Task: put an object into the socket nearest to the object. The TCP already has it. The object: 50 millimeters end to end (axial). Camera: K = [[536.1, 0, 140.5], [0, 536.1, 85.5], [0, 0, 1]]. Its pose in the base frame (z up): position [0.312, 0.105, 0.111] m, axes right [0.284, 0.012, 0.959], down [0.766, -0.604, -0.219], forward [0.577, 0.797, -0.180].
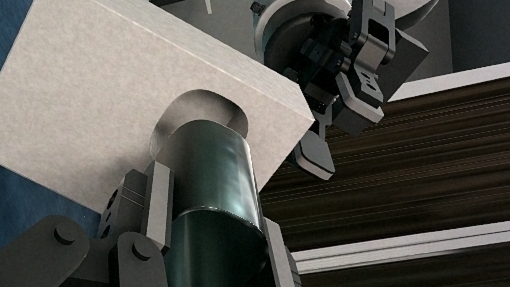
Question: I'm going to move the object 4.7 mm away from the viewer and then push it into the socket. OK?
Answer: No. That move goes the wrong way. Shift the object 4.7 mm toward the viewer. Then slide it straight in.

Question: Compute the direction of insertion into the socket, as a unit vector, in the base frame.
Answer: [0.25, 0.97, 0.00]

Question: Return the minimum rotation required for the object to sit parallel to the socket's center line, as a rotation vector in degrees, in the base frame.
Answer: [-1, 0, -1]

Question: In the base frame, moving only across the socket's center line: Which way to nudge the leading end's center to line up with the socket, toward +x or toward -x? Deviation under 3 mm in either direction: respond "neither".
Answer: -x
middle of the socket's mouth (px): (197, 137)
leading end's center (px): (199, 164)
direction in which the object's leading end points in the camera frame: [0.09, -0.42, 0.90]
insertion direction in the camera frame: [0.08, -0.40, 0.91]
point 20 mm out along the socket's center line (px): (198, 165)
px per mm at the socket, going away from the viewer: 2.3
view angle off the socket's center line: 29°
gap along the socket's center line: 11.4 mm
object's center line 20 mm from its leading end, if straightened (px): (200, 196)
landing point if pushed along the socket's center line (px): (199, 148)
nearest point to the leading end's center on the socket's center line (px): (198, 152)
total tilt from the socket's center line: 2°
